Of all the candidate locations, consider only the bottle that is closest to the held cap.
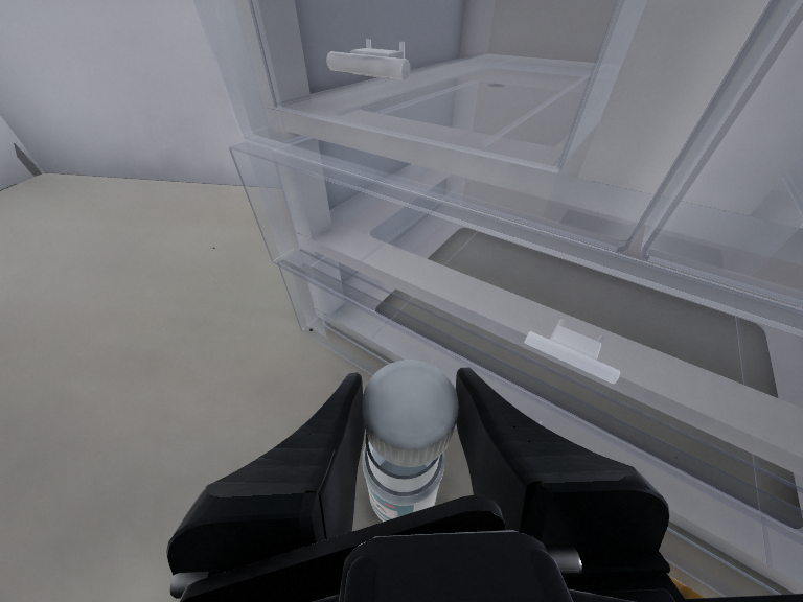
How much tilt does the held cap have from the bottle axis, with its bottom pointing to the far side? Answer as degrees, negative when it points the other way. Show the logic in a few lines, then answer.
Bottom at [409, 420]
10 mm back along its center line: [409, 409]
If it were straight, that would be at [409, 408]
The difference has a component of 0.4 px to the near side
At about 2.45 px/mm, that's 0.4 / 2.45 = 0.2 mm
Its upper end leans asin(0.2 / 10) = 1° that way, so its bottom points to the far side
=> 1
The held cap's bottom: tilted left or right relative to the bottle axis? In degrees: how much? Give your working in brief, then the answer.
Bottom at [409, 420]
10 mm back along its center line: [409, 409]
If it were straight, that would be at [409, 408]
The difference has a component of 0.0 px left
At about 2.6 px/mm, that's 0.0 / 2.6 = 0.0 mm
Its upper end leans asin(0.0 / 10) = 0° that way
=> 0°
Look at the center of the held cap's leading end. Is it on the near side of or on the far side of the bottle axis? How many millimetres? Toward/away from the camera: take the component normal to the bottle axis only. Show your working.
Bottom at [409, 420], bottle at [403, 436]
Gap along the axis ≈ 2.4 mm
Pushed straight on, it lands at [409, 423]
Its miss has a component of 13.8 px to the far side
Scale that way ≈ 2.44 px/mm
Offset = 13.8 / 2.44 = 5.7 mm
=> 5.7 mm to the far side
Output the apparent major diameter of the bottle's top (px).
78
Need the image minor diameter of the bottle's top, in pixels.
77
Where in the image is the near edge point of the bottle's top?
[402, 479]
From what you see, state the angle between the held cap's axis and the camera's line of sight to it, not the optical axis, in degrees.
24
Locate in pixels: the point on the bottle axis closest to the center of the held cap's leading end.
[404, 434]
